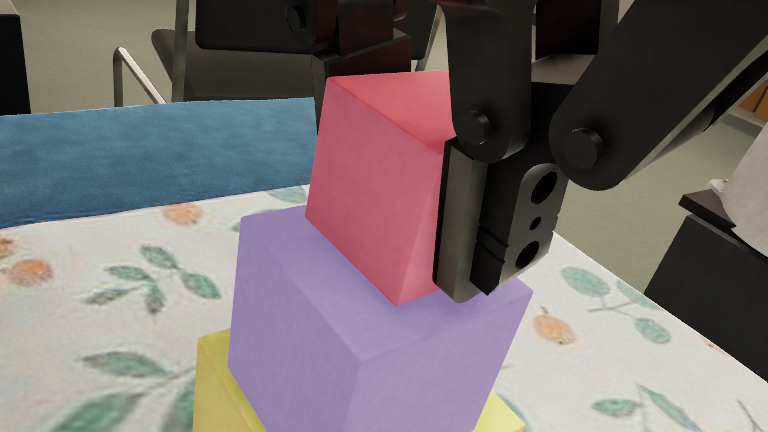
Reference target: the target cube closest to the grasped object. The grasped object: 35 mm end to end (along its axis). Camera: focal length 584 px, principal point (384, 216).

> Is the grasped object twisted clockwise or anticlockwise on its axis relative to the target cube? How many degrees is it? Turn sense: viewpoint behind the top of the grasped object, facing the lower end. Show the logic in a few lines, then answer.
Across its lower end, its midline runs from (361, 203) to (455, 284)
Matched to the target cube, that would run from (363, 203) to (453, 285)
So it's rolled about 2° anticlockwise
Answer: Anticlockwise, 2°
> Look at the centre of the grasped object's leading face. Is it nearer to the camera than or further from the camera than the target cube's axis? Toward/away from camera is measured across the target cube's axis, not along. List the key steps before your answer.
Lower end at (405, 241), target cube at (386, 253)
Gap along the axis ≈ 2.6 mm
Pushed straight on, it lands at (402, 250)
Its miss has a component of 6.8 px further from the camera
Scale that way ≈ 2.38 px/mm
Offset = 6.8 / 2.38 = 2.9 mm
Answer: Further
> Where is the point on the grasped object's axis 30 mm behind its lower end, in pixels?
(437, 124)
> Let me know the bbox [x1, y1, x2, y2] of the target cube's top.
[238, 184, 536, 361]
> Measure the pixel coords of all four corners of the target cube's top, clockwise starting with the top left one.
(238, 215), (404, 184), (536, 291), (359, 361)
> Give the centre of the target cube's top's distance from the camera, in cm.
13.6 cm
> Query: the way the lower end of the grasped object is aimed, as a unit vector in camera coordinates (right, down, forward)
[-0.20, 0.83, 0.52]
